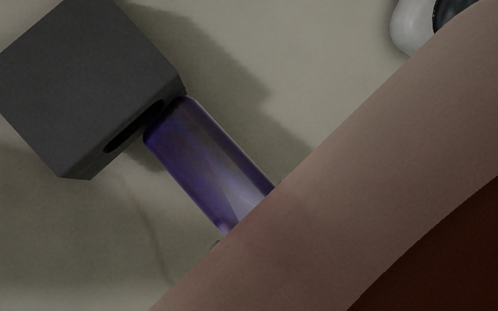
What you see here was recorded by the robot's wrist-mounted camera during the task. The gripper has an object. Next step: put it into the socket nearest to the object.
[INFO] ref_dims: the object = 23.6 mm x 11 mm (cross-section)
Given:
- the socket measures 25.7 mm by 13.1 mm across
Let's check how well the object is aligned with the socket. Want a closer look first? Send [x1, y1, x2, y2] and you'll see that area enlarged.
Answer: [100, 40, 300, 240]
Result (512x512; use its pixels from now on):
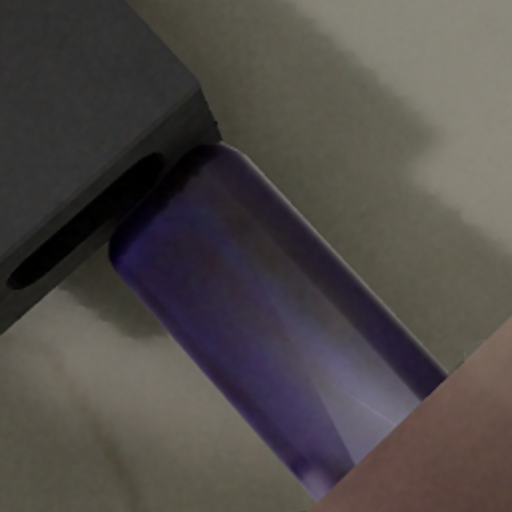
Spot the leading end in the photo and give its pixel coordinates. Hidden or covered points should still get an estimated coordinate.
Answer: (159, 190)
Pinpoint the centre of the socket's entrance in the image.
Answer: (87, 221)
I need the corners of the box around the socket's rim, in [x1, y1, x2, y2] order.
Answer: [5, 152, 164, 290]
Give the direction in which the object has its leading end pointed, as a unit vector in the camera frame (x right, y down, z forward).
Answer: [-0.66, -0.71, 0.22]
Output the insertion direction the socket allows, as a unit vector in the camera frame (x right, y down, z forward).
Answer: [-0.68, -0.74, 0.03]
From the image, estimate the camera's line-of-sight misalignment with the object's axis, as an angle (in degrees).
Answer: 67°
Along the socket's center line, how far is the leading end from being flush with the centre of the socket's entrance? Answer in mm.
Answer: 1 mm
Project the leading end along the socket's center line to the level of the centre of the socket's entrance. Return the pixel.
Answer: (155, 186)
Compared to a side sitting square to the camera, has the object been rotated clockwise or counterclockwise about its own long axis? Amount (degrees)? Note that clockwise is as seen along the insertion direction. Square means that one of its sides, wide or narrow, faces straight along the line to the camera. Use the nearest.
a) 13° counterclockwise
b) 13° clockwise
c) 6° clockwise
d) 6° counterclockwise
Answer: a
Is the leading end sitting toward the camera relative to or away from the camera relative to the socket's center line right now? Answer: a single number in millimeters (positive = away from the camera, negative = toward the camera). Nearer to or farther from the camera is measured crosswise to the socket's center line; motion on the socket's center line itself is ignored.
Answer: 10
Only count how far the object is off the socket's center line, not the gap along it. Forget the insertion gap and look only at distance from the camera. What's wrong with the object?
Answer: Too far from the camera.
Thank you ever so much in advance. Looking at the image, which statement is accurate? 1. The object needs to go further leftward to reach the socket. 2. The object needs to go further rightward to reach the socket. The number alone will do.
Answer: 1
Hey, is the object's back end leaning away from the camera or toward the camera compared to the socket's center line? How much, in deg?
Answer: toward, 11°
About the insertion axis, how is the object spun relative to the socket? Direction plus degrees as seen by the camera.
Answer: CCW 14°
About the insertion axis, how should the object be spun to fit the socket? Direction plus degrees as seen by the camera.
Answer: CW 14°
